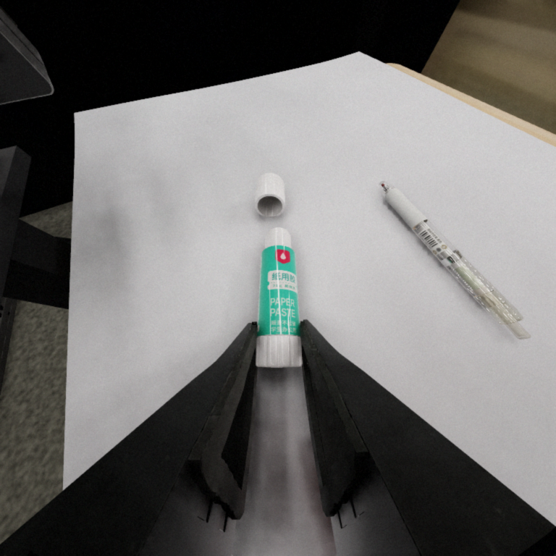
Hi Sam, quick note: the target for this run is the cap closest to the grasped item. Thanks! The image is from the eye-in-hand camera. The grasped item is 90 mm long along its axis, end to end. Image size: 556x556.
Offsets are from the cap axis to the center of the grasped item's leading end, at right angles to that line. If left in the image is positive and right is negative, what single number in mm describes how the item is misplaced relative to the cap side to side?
-7 mm

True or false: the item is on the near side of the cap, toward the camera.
False

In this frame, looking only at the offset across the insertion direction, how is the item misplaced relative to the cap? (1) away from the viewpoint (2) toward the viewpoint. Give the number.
1

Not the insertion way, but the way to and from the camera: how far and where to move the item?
2 mm closer to the camera

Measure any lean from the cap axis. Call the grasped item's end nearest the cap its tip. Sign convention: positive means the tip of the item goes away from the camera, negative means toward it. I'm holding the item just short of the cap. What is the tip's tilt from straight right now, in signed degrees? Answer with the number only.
2.6
